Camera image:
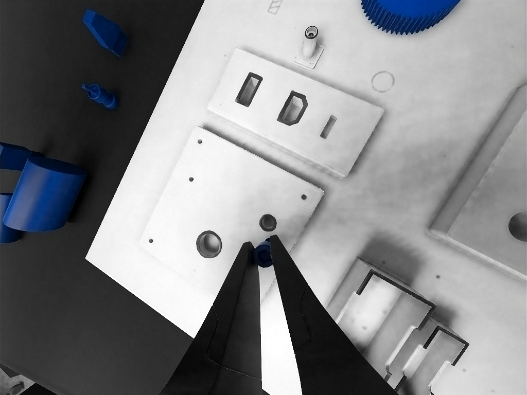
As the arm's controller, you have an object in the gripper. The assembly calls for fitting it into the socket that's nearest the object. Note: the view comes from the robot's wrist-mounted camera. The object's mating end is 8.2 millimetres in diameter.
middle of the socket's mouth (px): (267,223)
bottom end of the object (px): (270,243)
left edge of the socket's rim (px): (261,222)
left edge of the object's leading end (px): (264,242)
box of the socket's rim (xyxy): [261, 216, 273, 229]
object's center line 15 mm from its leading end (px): (267,249)
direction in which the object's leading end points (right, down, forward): [0.15, 0.03, 0.99]
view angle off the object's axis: 16°
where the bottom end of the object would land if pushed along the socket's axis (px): (270,243)

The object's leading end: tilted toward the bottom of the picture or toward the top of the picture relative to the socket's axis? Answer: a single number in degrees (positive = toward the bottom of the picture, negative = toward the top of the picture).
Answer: +2

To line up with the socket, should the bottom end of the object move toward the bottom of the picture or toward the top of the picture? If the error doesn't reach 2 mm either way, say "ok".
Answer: up

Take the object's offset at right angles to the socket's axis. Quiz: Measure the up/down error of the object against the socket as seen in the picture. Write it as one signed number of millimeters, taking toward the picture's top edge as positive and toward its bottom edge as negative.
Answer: -15 mm

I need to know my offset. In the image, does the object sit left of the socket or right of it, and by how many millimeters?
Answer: Right of it, 2 mm
